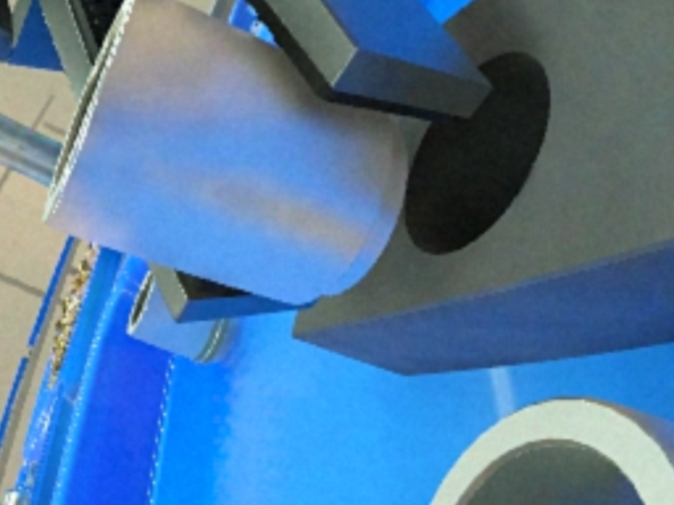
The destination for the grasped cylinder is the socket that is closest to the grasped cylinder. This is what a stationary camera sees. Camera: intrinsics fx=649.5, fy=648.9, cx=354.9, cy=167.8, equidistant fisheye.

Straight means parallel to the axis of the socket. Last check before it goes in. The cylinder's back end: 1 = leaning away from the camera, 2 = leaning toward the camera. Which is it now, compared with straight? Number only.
2
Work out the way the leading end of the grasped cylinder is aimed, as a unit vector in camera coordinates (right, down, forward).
[0.82, 0.34, 0.46]
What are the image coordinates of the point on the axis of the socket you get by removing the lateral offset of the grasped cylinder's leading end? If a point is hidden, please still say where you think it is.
[392, 106]
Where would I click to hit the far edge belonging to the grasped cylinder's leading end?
[318, 181]
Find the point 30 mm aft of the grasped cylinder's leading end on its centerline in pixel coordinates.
[94, 105]
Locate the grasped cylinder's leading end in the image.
[351, 204]
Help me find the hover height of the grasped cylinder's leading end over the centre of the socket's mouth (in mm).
11.7 mm
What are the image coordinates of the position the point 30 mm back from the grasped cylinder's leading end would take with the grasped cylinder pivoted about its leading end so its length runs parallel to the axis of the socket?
[102, 86]
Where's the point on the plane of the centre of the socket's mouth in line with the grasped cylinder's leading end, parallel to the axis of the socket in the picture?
[432, 242]
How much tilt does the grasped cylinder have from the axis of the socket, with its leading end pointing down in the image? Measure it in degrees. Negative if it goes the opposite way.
-3
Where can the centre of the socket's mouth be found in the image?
[470, 149]
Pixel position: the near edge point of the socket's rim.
[531, 171]
